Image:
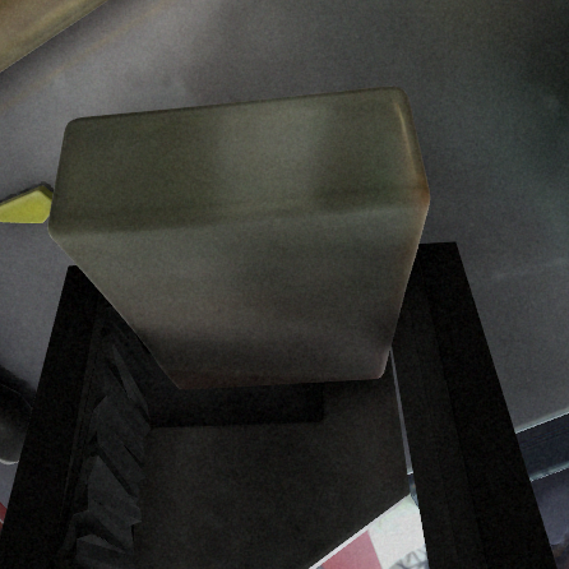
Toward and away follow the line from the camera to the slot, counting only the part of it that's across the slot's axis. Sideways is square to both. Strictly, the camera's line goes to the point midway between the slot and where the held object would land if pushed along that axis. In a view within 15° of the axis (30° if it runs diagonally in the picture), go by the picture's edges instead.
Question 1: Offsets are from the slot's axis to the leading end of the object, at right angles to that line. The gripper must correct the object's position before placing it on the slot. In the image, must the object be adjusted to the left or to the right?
To the left
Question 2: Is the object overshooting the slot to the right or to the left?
right
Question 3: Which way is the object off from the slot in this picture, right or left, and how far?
Right, 15.4 mm
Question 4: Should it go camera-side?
Yes.
